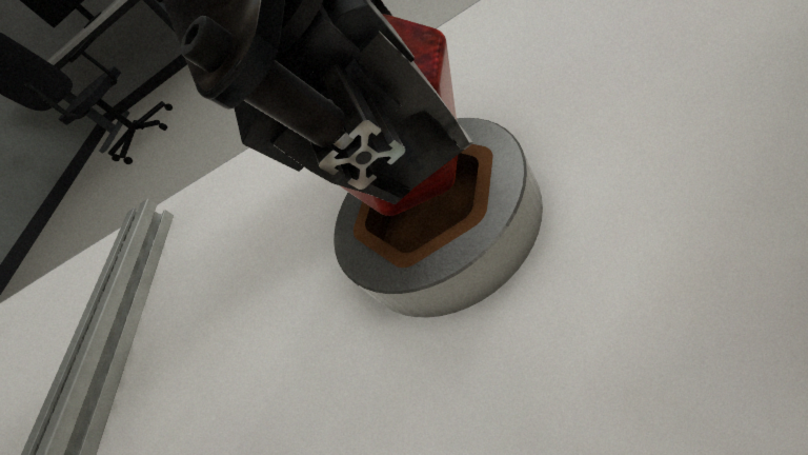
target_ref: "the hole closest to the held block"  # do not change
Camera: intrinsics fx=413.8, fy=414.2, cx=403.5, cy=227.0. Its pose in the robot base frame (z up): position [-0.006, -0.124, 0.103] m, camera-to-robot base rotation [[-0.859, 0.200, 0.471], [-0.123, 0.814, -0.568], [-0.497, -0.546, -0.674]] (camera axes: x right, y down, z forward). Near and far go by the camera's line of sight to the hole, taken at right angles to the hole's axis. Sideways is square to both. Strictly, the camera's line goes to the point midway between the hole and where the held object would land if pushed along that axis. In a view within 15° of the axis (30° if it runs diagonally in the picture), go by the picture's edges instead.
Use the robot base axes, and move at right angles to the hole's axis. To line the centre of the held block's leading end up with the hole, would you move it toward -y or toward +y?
+y

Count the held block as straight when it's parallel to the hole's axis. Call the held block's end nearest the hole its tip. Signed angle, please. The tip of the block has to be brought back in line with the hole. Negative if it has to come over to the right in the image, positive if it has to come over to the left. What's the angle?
-13°

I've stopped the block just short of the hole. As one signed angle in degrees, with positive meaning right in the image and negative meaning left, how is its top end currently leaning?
13°

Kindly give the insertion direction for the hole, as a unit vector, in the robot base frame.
[0.00, 0.00, -1.00]

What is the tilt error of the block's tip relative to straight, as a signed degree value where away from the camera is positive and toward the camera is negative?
+14°

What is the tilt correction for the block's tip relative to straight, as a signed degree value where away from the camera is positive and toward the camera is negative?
-14°

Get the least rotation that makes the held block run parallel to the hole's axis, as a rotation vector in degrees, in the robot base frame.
[4, 19, 0]

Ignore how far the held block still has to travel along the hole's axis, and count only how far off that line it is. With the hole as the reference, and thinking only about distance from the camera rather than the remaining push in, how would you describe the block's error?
Further from the camera than the target
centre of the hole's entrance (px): (419, 195)
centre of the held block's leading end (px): (399, 163)
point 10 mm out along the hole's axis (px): (404, 176)
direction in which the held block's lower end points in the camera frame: [0.20, 0.52, 0.83]
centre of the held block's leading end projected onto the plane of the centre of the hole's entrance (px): (411, 180)
